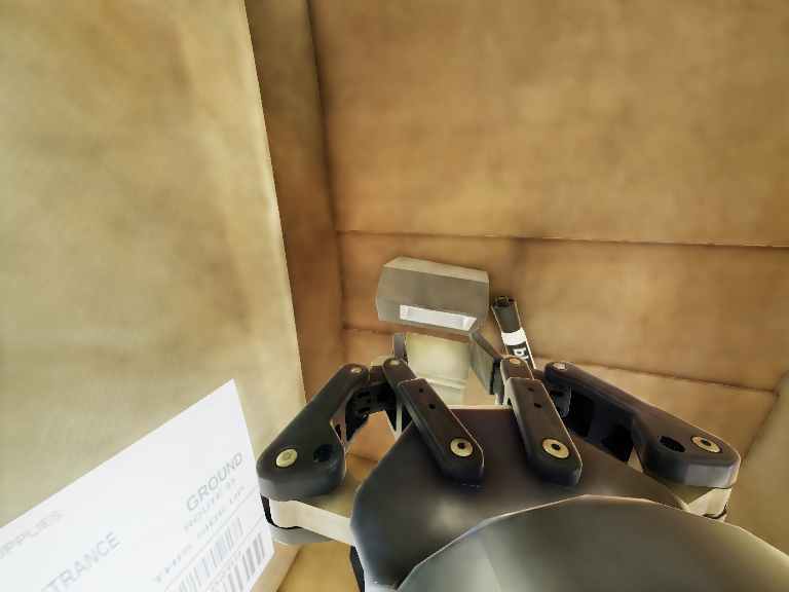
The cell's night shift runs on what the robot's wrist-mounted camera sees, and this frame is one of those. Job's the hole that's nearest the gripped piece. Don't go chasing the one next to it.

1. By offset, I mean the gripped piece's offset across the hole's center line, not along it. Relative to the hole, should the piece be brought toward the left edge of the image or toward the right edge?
It should be brought toward the left edge.

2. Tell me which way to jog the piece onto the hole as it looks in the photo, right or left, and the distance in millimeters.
Left, 3 millimeters
